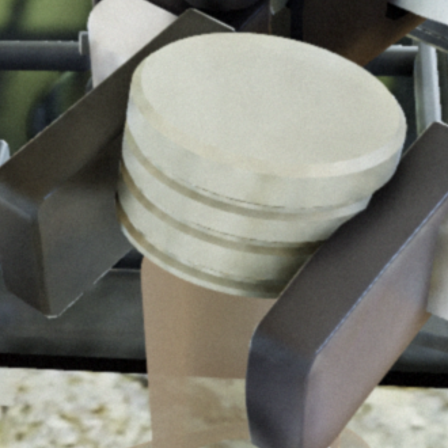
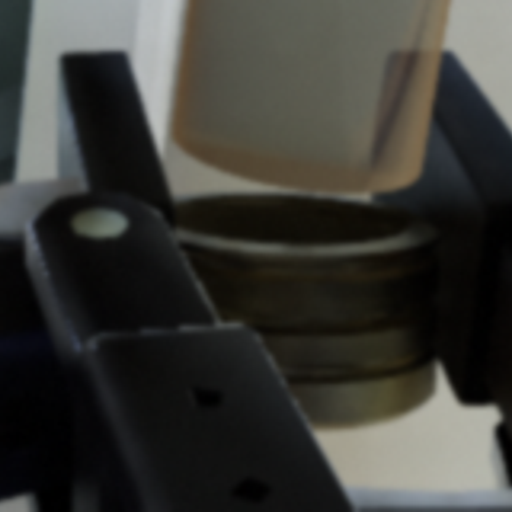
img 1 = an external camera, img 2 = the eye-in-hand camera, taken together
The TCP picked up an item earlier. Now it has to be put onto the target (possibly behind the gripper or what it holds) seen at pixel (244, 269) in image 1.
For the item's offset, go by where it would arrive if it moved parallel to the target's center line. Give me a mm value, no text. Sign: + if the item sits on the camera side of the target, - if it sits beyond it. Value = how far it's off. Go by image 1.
-0.7
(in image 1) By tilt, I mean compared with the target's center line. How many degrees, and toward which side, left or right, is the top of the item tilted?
10 degrees, right
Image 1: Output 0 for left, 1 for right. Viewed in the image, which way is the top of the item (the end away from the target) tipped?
1
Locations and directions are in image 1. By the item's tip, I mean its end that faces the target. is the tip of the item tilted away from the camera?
no
